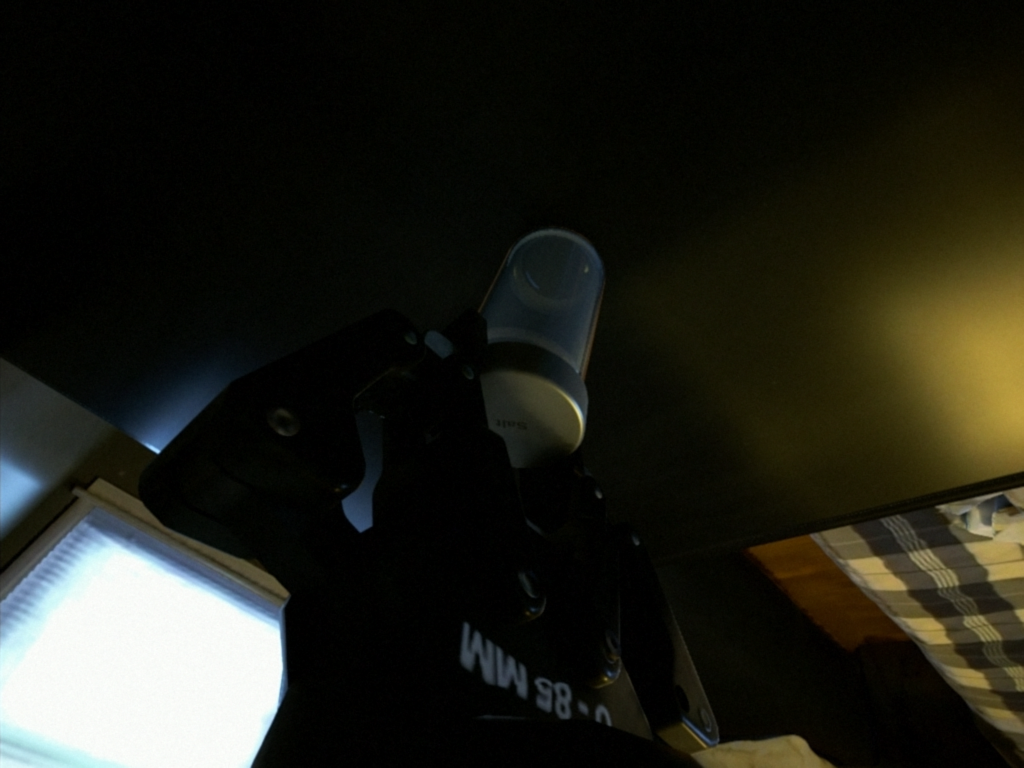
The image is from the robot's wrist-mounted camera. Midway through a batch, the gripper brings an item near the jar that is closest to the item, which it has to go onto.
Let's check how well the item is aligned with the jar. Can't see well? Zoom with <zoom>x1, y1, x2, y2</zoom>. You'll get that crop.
<zoom>390, 240, 650, 500</zoom>
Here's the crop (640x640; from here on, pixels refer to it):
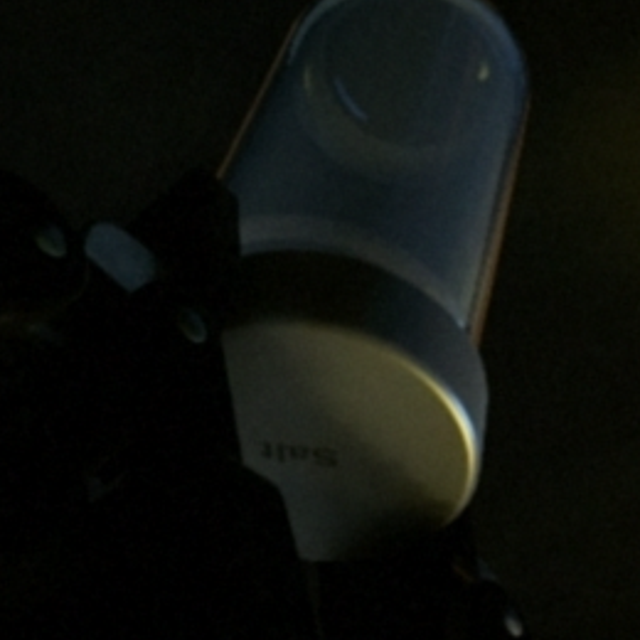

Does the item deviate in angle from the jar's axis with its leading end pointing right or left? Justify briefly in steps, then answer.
Leading end at (317, 380)
10 mm back along its center line: (304, 435)
If it were straight, that would be at (299, 434)
The difference has a component of 4.4 px right
At about 7.92 px/mm, that's 4.4 / 7.92 = 0.6 mm
Its back end leans asin(0.6 / 10) = 3° that way, so its leading end points left
Answer: left
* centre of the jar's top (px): (309, 355)
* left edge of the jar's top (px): (161, 305)
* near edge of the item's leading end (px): (361, 257)
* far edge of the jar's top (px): (276, 452)
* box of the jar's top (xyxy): [161, 230, 464, 463]
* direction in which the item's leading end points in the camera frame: [0.18, -0.67, 0.72]
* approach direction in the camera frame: [0.24, -0.67, 0.71]
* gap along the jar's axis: 3.9 mm
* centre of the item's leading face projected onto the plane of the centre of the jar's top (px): (324, 360)
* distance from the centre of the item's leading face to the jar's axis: 2.1 mm
